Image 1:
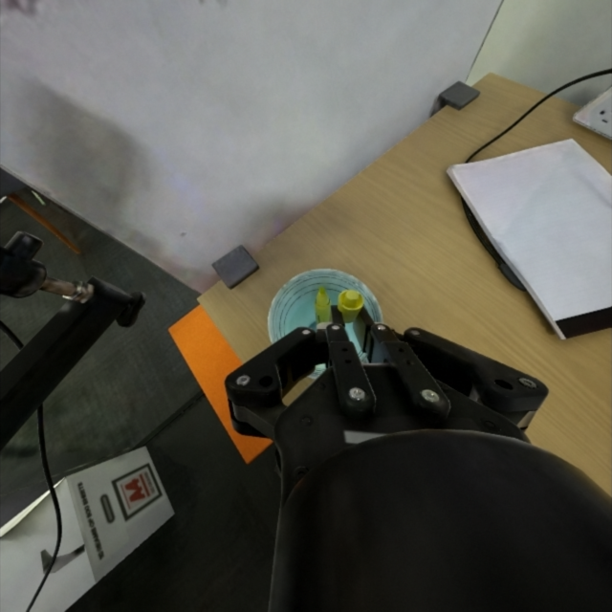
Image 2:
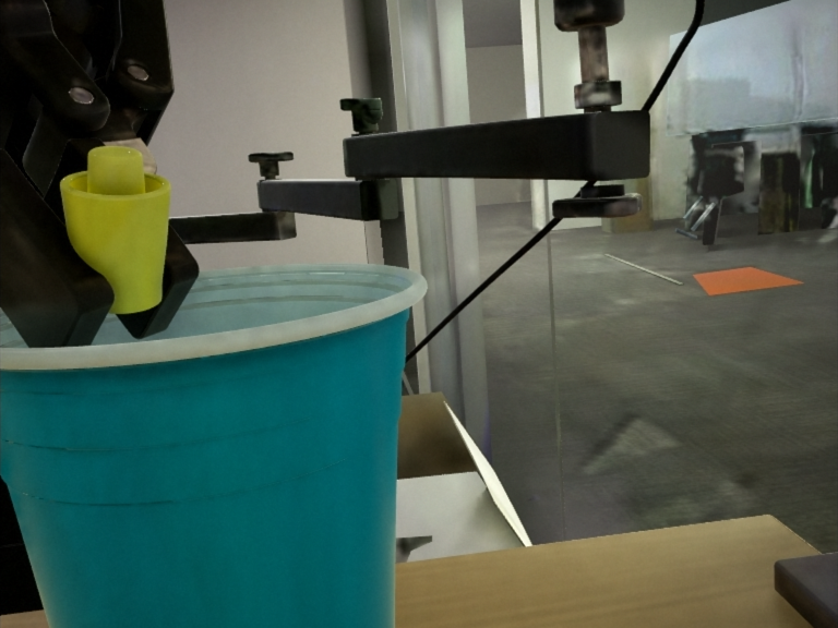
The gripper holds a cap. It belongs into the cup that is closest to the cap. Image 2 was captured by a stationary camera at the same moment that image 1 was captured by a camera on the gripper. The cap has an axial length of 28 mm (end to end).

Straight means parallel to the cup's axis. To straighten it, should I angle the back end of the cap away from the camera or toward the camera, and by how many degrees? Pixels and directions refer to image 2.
Away from the camera, 15 degrees
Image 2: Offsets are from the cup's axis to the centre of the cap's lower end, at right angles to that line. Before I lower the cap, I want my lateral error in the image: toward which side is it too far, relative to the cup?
The left.
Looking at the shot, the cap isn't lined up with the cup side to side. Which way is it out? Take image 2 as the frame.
Left
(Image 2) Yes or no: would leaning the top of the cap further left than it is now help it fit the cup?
yes
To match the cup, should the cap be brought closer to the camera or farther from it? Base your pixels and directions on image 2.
Farther
